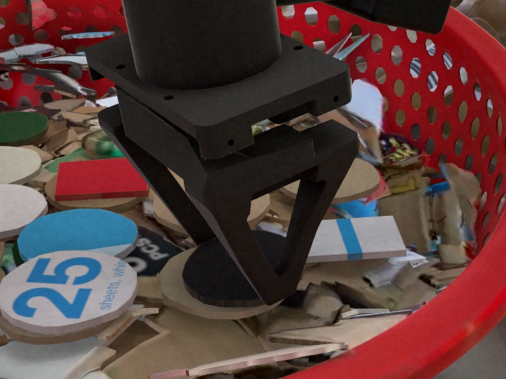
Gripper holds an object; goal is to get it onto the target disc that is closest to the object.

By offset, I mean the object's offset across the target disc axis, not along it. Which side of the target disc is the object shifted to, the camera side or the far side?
The camera side, 3.1 mm.
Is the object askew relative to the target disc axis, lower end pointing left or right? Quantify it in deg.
Right, 6 degrees
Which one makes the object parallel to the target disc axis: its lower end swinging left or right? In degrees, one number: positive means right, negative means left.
-6
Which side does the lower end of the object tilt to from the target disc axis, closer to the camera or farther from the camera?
Farther
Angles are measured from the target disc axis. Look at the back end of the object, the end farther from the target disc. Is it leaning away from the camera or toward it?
Toward it
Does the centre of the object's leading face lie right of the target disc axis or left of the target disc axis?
Right
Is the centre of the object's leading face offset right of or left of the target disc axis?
Right
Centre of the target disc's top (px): [226, 274]
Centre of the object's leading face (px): [244, 270]
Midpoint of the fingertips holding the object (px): [244, 269]
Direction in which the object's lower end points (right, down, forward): [0.12, 0.86, 0.50]
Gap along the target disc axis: 3.6 mm
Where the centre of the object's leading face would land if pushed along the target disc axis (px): [244, 277]
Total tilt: 7 degrees
